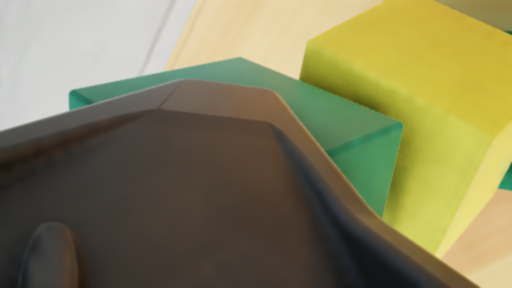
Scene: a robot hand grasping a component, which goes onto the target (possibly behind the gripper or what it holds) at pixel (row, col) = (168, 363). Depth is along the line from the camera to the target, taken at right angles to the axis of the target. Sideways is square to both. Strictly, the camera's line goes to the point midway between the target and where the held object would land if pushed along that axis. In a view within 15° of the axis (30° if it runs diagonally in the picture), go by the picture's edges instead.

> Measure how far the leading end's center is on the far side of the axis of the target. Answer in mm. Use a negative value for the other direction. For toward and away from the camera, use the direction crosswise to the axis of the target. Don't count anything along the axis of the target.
5.9
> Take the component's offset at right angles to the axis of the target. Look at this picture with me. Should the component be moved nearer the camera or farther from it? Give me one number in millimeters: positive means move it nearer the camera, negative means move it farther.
+5.9 mm
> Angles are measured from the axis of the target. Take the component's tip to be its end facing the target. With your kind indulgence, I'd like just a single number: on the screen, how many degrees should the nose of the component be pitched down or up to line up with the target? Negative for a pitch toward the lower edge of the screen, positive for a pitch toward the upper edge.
+9°
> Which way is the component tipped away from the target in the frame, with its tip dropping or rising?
dropping
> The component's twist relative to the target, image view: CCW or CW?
CCW
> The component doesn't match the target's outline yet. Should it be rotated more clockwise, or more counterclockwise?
It should be rotated more clockwise.
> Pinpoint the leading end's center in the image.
(300, 176)
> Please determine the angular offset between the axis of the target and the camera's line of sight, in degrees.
44°
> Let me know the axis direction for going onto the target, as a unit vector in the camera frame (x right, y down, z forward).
[0.65, -0.42, 0.63]
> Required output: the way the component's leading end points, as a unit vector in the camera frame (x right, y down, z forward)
[0.70, -0.24, 0.67]
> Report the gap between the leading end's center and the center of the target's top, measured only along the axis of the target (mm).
5.3 mm
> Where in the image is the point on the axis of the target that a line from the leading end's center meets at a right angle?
(342, 185)
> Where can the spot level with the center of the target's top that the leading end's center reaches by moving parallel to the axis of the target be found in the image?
(321, 160)
